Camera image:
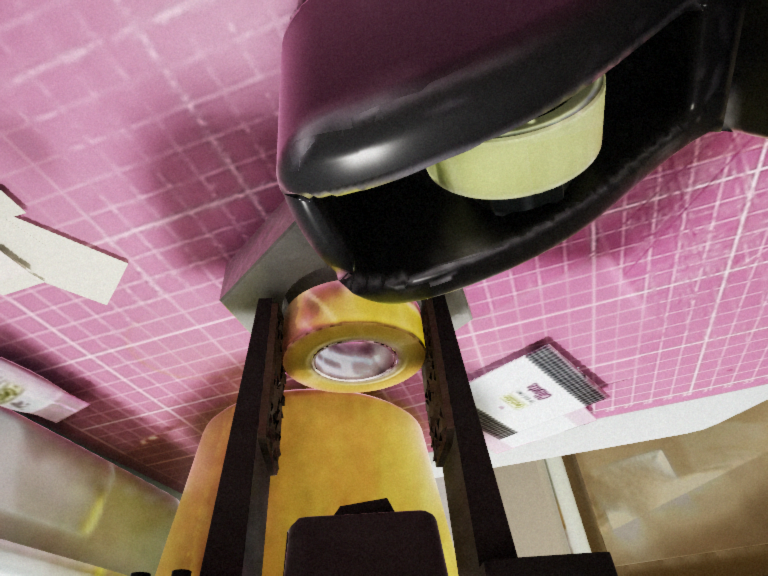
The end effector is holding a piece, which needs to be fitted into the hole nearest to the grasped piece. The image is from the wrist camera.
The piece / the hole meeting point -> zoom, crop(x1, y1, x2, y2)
crop(240, 150, 490, 400)
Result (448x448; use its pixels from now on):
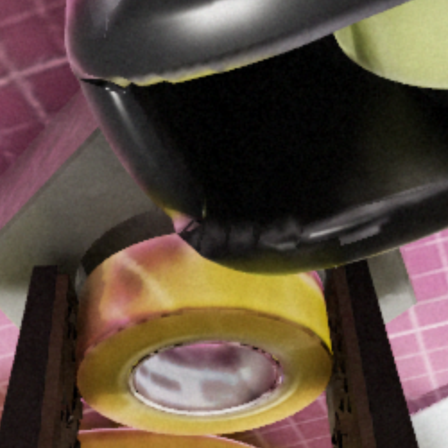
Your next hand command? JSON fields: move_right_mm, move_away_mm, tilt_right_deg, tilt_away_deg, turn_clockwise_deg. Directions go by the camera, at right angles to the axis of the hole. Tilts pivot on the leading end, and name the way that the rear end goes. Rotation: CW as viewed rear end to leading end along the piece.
{"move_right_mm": 0.0, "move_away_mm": 2.3, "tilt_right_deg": 0, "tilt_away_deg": -5, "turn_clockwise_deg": 0}
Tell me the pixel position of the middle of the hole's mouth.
(201,289)
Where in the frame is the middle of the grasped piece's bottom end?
(202,304)
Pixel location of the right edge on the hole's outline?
(324,284)
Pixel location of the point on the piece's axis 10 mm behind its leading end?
(204,351)
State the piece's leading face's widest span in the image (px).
244
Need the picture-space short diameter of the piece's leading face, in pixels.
134
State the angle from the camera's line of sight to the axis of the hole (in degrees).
51
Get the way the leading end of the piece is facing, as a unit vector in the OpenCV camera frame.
[-0.07, -0.80, 0.59]
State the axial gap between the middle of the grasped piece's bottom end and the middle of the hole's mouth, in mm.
5.3
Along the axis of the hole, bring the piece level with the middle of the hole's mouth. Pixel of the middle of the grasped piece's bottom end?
(201,282)
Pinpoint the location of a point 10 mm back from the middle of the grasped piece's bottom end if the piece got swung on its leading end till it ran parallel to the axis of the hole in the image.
(204,348)
